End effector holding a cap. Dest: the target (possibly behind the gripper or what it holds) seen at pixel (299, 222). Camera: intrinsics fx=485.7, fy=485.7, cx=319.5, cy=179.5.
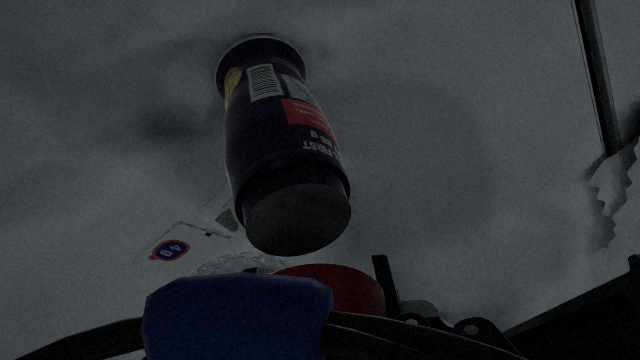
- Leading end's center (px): [315, 304]
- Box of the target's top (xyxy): [245, 183, 351, 256]
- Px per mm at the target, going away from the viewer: 1.7
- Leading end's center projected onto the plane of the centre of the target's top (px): [300, 243]
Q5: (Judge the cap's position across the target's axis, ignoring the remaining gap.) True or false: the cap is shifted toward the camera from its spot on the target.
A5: False
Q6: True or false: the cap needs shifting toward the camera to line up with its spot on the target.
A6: True
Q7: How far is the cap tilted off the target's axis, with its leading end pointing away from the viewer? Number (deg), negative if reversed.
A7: 2
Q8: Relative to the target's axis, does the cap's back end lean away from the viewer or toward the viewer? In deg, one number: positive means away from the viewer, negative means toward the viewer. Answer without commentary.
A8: -2
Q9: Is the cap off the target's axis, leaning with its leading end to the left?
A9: No
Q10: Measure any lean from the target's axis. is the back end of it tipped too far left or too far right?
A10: left
